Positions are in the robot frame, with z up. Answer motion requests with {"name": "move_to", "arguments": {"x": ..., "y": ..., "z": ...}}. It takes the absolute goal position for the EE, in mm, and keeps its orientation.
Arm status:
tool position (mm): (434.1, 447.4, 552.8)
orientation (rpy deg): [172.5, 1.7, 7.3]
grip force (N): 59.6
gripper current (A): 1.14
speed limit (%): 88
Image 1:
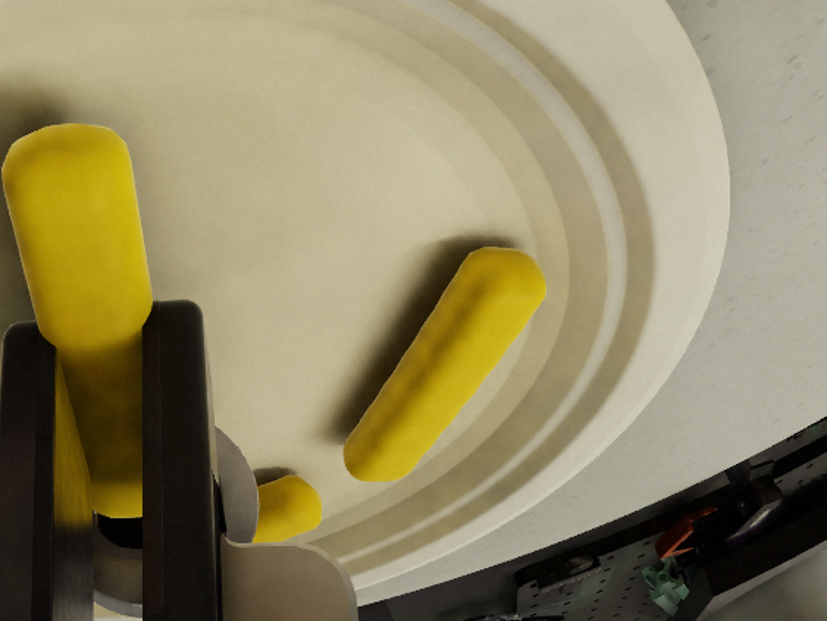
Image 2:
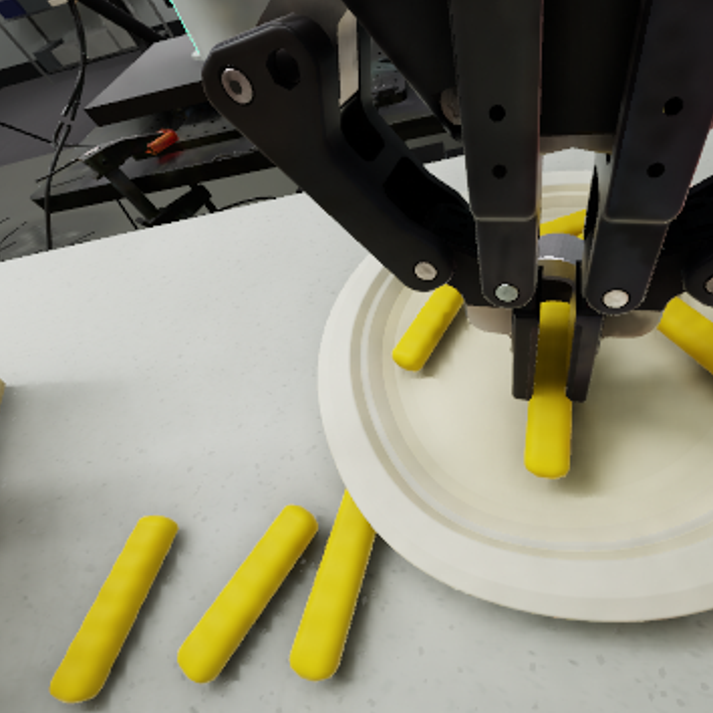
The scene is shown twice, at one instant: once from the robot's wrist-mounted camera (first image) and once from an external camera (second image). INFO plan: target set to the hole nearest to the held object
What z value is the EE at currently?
552.8
